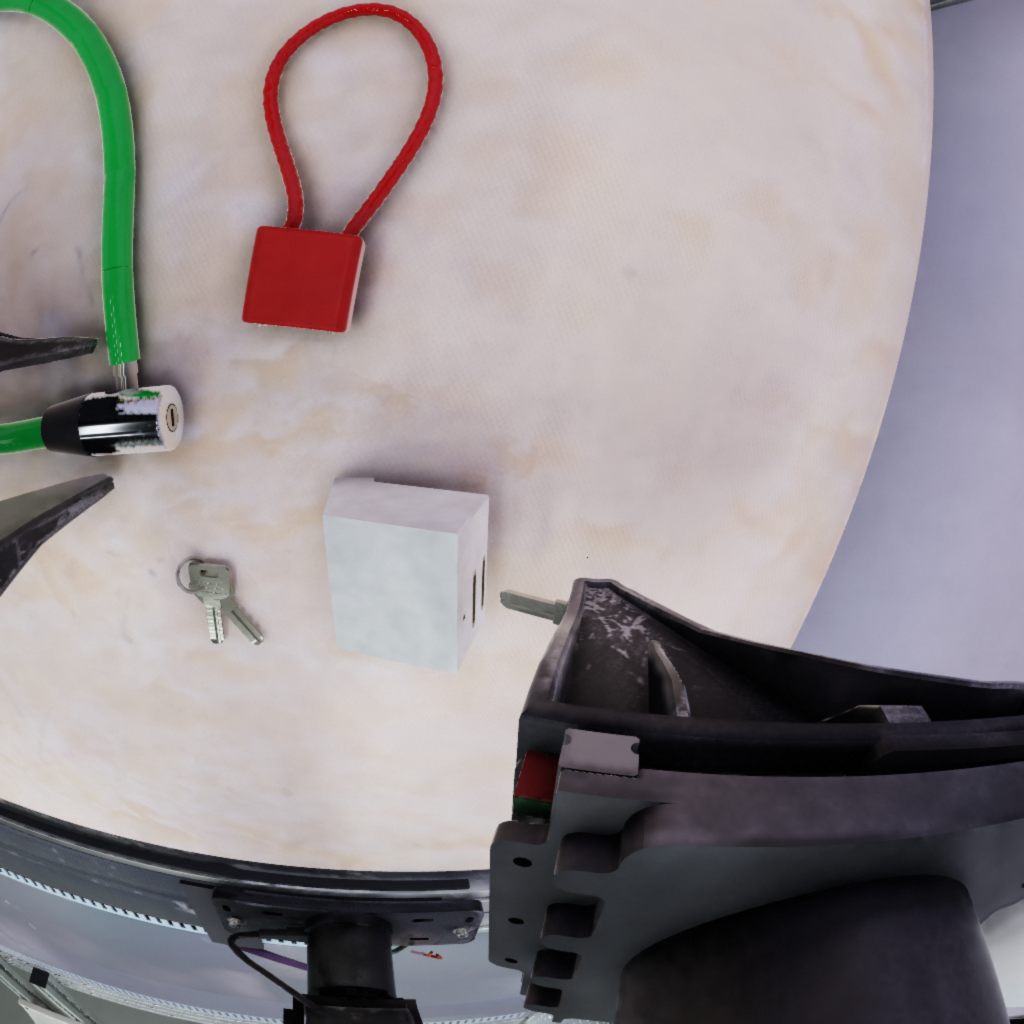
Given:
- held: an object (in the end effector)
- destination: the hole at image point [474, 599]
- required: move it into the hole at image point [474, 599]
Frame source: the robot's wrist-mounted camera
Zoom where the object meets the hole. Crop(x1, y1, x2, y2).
crop(410, 510, 570, 670)
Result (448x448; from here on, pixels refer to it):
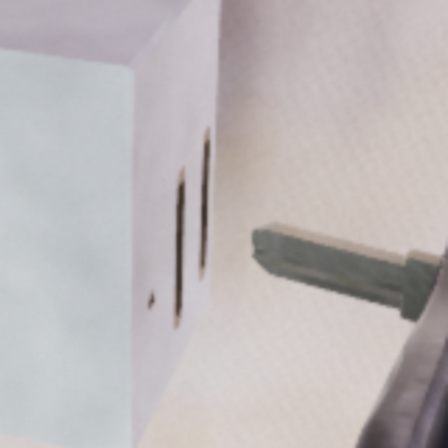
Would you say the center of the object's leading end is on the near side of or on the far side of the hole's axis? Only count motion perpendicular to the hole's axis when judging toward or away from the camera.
near side
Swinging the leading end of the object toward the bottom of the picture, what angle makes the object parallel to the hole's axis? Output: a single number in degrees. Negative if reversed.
6.2
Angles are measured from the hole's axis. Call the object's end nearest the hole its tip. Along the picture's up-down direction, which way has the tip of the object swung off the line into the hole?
Upward
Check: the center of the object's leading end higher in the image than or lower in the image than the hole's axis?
higher
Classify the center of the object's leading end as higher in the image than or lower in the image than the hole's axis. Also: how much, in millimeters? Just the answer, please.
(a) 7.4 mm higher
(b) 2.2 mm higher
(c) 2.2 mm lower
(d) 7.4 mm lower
b
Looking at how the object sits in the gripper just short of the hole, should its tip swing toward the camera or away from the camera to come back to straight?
Its tip should swing 11.8° toward the camera.
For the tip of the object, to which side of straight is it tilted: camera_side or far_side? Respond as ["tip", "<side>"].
["tip", "far_side"]
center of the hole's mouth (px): [179, 250]
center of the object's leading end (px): [253, 242]
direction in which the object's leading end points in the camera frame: [-0.90, -0.18, 0.39]
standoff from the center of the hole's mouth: 10.1 mm
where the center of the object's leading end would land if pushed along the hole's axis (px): [167, 229]
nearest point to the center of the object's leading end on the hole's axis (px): [262, 263]
